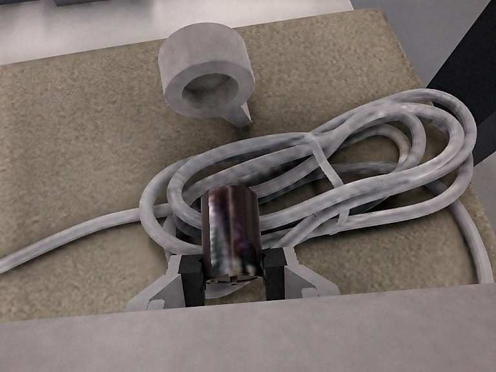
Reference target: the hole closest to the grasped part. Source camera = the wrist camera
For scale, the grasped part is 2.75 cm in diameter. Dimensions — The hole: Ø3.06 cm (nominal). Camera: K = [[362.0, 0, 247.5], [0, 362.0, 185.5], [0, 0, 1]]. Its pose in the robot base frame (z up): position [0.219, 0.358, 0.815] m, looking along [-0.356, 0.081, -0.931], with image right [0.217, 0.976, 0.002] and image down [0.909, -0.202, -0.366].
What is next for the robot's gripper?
Swing the grasped part's rear end 8 deg right, pivoting on its leading end. Move the grasped part 2 mm right and 5 mm towards the camera. Then guide it straight in.
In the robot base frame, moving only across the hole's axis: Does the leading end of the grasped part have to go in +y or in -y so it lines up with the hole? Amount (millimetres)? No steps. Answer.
2 mm +y
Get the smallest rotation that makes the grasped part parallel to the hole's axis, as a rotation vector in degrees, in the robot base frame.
[0, 0, 8]
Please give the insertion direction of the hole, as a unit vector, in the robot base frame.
[-1.00, 0.00, 0.00]
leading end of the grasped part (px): [229, 194]
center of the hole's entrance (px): [210, 92]
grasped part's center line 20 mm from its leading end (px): [231, 234]
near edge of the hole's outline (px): [206, 74]
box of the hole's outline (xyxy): [181, 73, 238, 109]
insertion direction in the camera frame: [-0.22, -0.91, 0.36]
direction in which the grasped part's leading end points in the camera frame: [-0.07, -0.93, 0.37]
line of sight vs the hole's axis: 54 deg
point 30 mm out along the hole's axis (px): [221, 141]
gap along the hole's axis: 57 mm
